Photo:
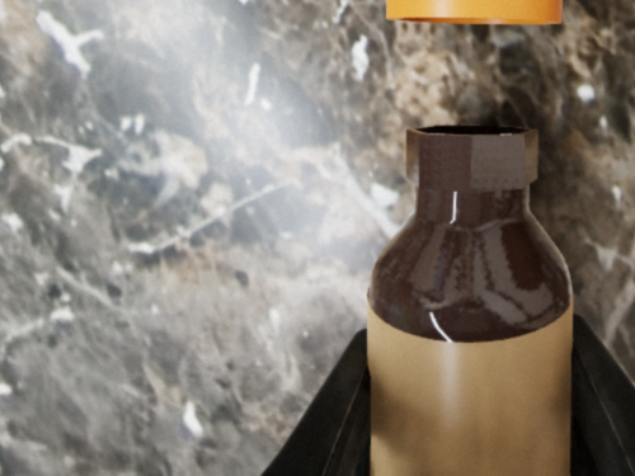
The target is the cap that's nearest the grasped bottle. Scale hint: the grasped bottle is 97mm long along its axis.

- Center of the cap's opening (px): (474, 21)
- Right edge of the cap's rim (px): (549, 23)
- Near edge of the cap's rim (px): (474, 18)
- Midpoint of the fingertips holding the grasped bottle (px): (469, 345)
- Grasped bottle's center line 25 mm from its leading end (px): (471, 246)
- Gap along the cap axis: 22 mm
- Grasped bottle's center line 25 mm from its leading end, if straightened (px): (470, 239)
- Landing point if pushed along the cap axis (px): (474, 22)
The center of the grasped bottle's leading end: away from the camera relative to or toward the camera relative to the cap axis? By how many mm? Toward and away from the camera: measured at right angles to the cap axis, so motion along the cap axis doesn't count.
Can't tell exactly from this view: somewhere between 13 mm toward and 16 mm away. I'd look again from closer, or from another side.
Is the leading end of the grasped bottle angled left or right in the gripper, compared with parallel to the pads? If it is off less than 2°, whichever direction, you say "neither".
neither
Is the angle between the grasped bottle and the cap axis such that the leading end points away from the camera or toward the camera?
Away
